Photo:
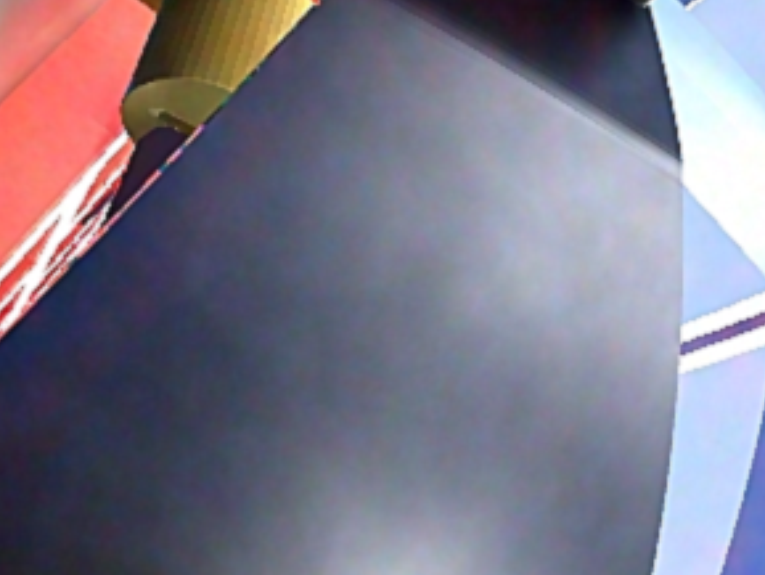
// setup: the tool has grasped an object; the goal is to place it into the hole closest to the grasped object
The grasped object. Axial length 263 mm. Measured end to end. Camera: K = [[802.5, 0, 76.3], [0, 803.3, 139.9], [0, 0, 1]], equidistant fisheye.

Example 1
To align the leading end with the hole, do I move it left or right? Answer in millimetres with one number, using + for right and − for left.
+2.2

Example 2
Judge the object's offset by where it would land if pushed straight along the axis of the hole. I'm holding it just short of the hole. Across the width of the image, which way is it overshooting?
To the left.

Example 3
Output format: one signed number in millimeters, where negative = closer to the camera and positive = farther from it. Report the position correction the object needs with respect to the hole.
2.4

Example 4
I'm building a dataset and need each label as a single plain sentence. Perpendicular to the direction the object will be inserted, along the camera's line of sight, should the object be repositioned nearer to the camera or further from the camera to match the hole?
It should be repositioned further from the camera.

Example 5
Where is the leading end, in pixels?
[189, 139]

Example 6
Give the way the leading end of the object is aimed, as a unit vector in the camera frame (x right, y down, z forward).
[0.33, -0.79, 0.52]

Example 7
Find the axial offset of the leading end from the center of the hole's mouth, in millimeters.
3.2 mm

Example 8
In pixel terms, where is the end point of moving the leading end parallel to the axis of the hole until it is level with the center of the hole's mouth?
[193, 126]

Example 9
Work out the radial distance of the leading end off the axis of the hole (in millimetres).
3.3 mm
